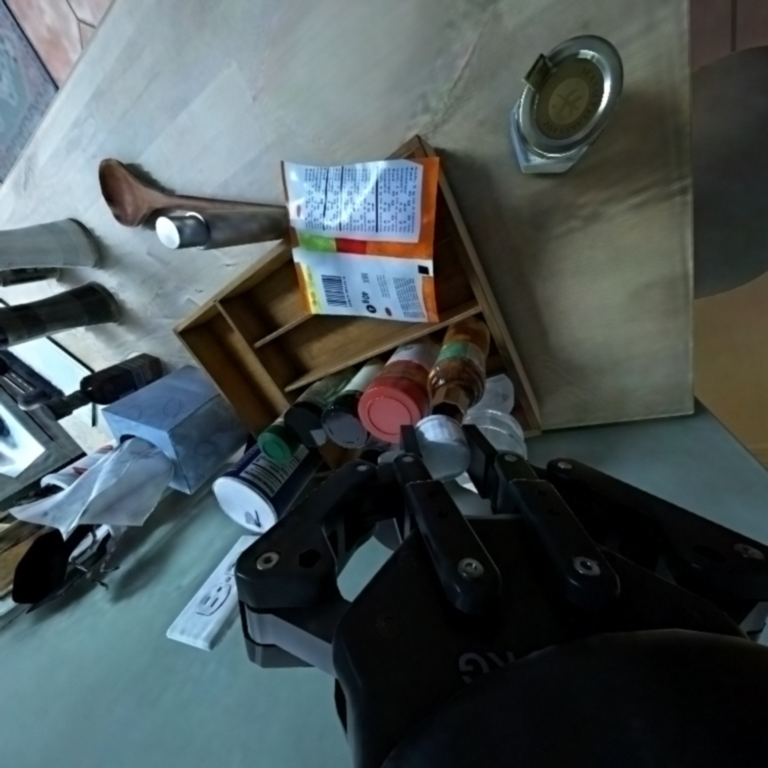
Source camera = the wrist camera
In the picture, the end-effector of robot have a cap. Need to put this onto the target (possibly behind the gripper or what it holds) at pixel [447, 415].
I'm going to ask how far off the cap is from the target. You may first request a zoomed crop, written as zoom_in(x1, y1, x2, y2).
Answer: zoom_in(390, 380, 520, 510)
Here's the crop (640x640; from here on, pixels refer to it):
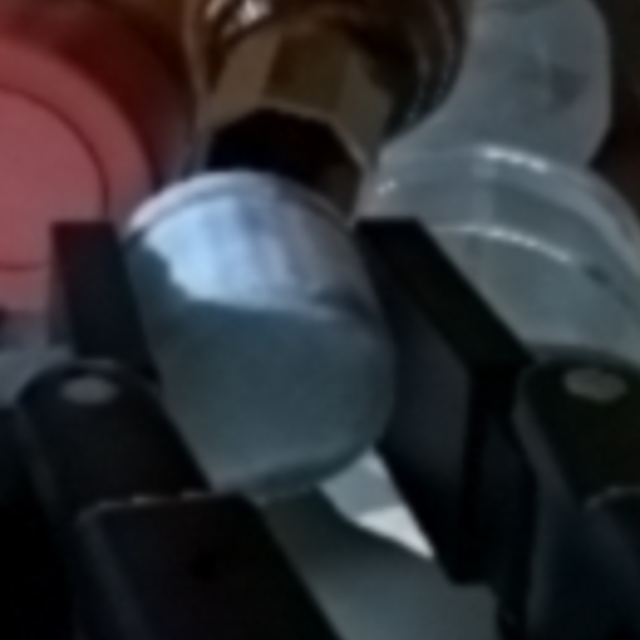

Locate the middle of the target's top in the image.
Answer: (281, 176)

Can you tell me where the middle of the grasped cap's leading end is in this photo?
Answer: (229, 284)

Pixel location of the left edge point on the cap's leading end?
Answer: (100, 266)

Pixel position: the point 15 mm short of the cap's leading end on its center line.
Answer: (254, 366)

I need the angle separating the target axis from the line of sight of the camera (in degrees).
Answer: 35

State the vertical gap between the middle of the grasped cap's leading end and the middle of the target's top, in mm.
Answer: 30.0

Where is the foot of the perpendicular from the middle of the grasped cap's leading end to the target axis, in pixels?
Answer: (239, 323)

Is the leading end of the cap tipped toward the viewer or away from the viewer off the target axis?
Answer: Away

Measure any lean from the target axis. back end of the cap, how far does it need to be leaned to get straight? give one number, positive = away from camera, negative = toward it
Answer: +9°

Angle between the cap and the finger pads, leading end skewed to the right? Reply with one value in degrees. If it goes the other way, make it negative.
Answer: 0

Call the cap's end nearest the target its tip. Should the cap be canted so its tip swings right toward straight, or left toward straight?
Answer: Right

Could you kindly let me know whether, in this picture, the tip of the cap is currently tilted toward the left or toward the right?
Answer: The tip is tilted toward the left.

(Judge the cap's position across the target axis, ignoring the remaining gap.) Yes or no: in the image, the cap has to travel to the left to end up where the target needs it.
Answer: No

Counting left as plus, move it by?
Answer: -2.3 mm

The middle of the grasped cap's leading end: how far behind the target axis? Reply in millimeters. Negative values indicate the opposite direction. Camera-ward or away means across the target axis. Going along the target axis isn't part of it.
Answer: -4.9

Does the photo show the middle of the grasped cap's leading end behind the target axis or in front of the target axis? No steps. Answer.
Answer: In front
